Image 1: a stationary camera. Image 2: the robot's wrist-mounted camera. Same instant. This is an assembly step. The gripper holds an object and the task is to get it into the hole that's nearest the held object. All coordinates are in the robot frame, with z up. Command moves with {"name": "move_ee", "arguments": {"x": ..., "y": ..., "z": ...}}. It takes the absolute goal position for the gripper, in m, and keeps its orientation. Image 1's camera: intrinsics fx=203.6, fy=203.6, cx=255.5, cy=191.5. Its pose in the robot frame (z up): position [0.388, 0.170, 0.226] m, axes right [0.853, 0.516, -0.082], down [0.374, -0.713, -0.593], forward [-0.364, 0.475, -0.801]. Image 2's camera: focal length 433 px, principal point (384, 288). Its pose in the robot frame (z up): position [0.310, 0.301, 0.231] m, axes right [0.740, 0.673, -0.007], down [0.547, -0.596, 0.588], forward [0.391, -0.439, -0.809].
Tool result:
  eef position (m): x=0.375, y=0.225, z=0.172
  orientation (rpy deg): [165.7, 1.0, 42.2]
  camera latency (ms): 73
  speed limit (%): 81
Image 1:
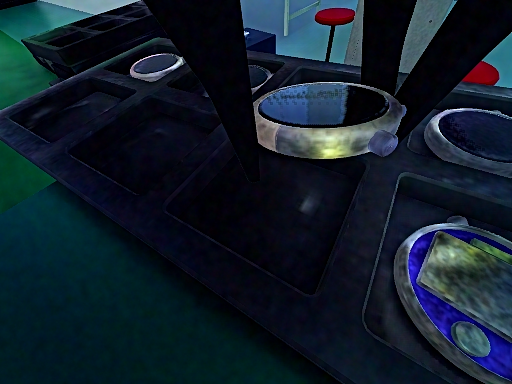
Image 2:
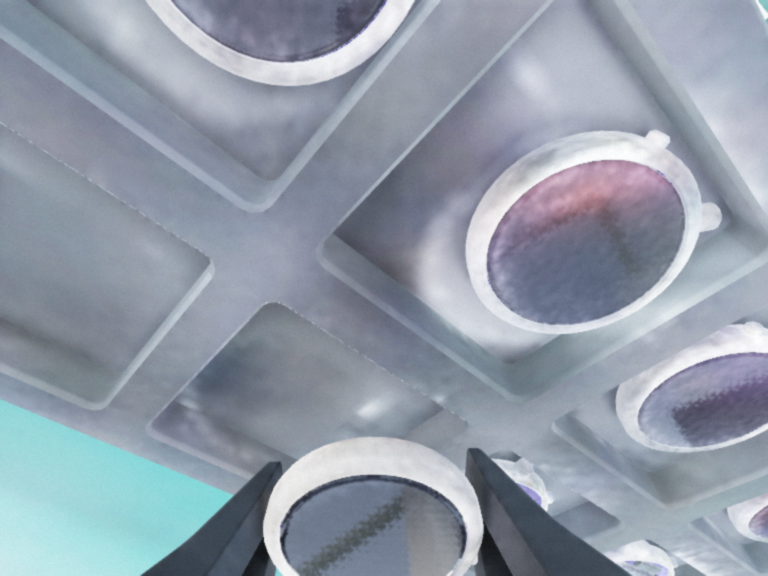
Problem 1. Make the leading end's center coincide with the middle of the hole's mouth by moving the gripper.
{"name": "move_ee", "arguments": {"x": 0.364, "y": 0.211, "z": 0.150}}
